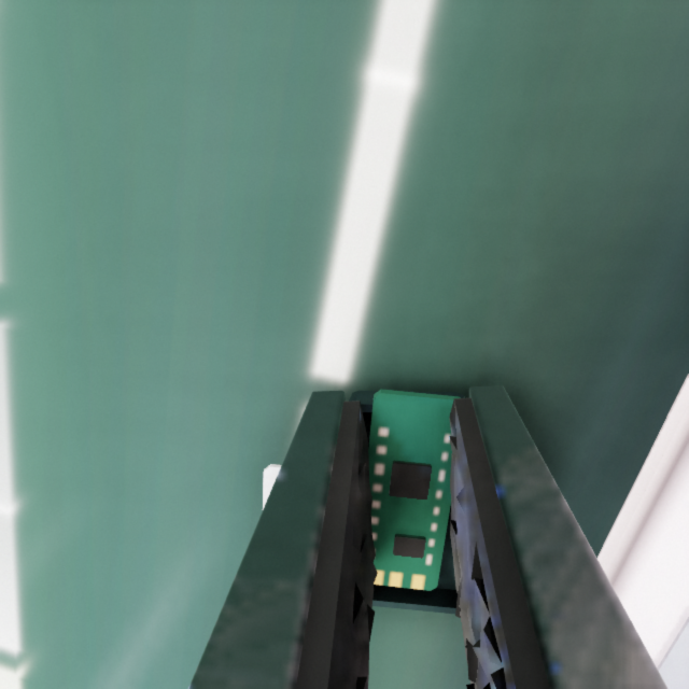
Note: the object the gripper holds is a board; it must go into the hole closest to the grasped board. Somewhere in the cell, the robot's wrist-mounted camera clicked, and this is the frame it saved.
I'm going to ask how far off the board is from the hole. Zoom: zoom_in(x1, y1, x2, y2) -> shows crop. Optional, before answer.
zoom_in(269, 220, 689, 640)
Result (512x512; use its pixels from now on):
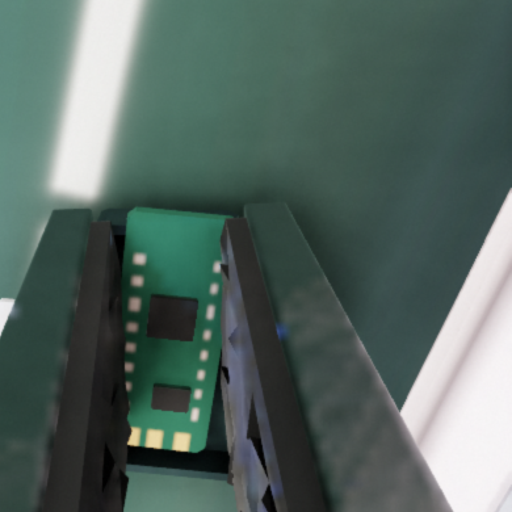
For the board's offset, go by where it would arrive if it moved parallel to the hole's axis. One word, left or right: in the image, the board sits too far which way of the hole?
left
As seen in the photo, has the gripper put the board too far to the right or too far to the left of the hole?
It has put it too far to the left.
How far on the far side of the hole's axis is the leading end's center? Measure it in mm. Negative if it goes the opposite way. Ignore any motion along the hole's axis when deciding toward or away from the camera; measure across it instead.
-4
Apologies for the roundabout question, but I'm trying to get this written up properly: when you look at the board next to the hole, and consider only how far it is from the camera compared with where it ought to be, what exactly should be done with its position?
Move it farther from the camera
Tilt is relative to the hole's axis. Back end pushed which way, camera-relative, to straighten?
Away from the camera.
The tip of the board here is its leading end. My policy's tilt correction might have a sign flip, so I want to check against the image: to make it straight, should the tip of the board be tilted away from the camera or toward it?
The tip should be tilted toward the camera.
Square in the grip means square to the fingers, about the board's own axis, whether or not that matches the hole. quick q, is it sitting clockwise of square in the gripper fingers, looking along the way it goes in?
yes
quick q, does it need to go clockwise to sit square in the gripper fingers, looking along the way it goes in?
no
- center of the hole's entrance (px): (170, 360)
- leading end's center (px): (168, 333)
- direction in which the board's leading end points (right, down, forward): [0.08, -0.35, 0.93]
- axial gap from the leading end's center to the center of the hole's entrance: 1 mm
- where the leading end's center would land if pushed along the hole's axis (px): (169, 325)
